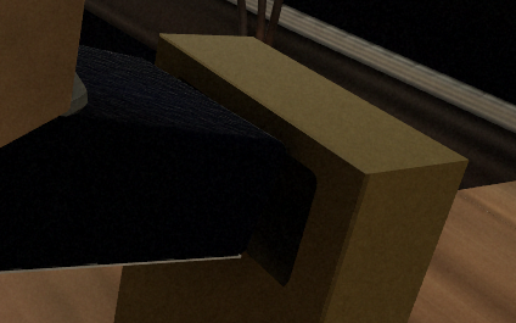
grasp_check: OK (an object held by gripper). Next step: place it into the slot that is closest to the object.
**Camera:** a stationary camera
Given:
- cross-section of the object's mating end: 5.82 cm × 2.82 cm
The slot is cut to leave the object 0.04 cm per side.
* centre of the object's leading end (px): [193, 149]
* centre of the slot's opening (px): [227, 173]
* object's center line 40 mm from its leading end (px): [47, 134]
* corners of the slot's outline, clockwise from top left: [176, 73], [319, 176], [287, 290], [159, 172]
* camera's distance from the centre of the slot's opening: 17.2 cm
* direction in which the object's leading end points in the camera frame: [0.65, 0.03, 0.76]
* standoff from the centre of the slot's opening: 5.3 mm
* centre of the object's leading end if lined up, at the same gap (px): [209, 176]
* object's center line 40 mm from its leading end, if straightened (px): [32, 163]
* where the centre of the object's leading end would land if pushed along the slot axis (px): [211, 147]
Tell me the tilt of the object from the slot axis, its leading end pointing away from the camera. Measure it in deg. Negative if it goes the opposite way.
10
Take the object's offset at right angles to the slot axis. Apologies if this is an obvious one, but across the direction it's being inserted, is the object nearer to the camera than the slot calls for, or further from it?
further
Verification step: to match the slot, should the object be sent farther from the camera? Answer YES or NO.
NO
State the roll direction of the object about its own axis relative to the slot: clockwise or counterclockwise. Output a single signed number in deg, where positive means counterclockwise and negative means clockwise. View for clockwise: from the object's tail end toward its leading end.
1
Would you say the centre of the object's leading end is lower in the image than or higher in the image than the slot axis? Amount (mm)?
higher, 6.8 mm
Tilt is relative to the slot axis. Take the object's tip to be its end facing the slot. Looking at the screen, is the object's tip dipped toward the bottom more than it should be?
Yes
